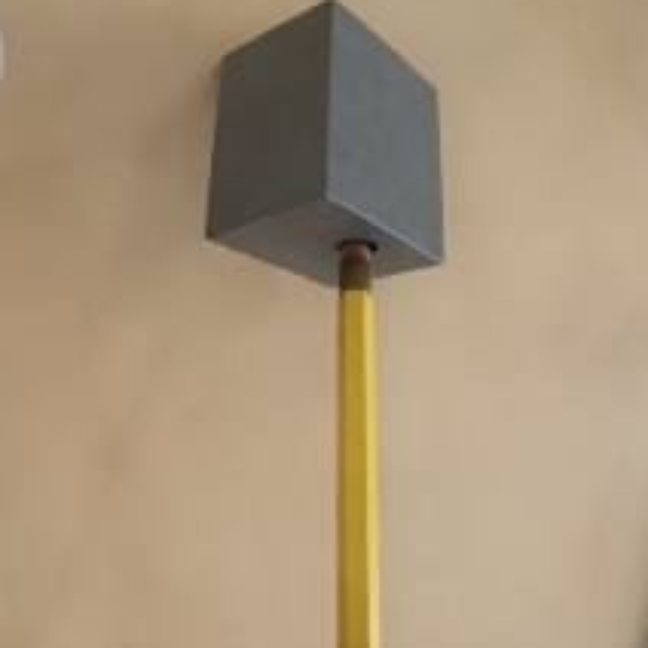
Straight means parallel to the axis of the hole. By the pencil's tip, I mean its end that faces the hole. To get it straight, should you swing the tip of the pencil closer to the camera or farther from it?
closer

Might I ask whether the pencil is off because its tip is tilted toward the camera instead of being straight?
No

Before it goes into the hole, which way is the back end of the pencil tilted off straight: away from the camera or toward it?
The back end is tilted 18° toward the camera.
